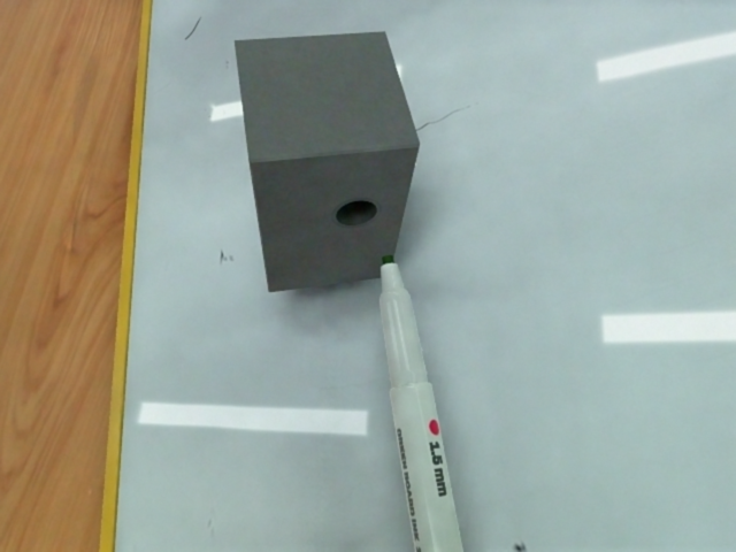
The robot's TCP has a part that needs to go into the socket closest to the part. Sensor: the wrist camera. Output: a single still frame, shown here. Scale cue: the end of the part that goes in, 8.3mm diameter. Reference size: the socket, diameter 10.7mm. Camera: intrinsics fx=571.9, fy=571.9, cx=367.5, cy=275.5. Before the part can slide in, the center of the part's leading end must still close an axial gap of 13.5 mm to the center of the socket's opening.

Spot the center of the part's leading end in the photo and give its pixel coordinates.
(387, 257)
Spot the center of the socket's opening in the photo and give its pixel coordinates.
(356, 213)
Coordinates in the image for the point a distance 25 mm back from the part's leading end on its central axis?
(404, 354)
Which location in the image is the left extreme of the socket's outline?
(336, 218)
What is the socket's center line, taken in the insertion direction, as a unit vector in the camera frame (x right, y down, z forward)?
[-0.19, -0.86, 0.47]
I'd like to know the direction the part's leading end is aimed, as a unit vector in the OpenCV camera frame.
[-0.15, -0.92, 0.35]
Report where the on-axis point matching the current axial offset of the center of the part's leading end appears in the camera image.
(366, 257)
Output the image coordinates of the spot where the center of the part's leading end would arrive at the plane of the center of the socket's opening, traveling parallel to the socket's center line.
(376, 213)
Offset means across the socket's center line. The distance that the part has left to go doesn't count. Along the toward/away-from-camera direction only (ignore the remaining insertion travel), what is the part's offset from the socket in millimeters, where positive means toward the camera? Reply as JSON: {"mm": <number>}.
{"mm": -2.2}
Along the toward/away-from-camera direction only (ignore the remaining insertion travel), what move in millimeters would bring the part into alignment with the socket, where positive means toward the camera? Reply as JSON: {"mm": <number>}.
{"mm": 2.2}
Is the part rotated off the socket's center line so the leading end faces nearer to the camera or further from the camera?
nearer
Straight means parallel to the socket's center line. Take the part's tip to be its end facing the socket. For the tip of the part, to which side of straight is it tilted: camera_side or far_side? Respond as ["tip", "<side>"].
["tip", "camera_side"]
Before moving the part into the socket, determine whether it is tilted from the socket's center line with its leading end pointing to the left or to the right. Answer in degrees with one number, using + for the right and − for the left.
+3
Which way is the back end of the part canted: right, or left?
It's canted left.
